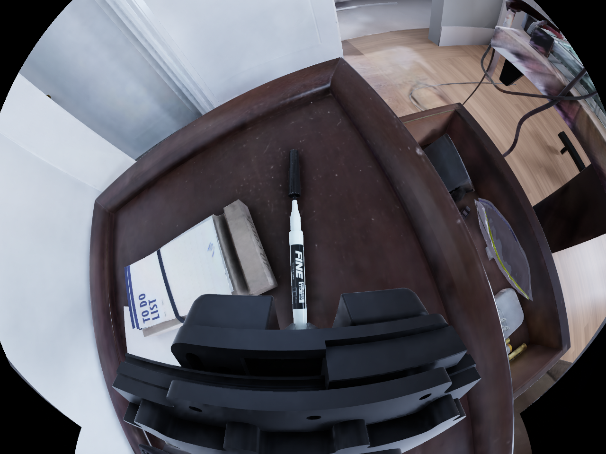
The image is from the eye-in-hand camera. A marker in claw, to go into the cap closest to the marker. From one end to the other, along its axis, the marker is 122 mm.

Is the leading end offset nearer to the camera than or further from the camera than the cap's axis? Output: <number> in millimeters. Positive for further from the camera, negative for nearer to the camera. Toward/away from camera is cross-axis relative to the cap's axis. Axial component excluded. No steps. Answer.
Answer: -1.9
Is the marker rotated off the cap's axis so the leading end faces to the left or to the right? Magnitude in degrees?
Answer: 1° left
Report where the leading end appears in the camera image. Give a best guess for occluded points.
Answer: (294, 195)
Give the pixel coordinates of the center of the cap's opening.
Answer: (294, 195)
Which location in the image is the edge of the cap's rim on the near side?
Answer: (294, 193)
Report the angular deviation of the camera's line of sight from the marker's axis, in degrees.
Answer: 61
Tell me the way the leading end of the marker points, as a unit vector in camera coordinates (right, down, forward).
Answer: [-0.05, -0.93, 0.35]
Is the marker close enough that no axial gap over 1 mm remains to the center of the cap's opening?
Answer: Yes
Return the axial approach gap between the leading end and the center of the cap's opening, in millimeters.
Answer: 0.6
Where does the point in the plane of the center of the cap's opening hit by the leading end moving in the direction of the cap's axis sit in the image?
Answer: (294, 194)
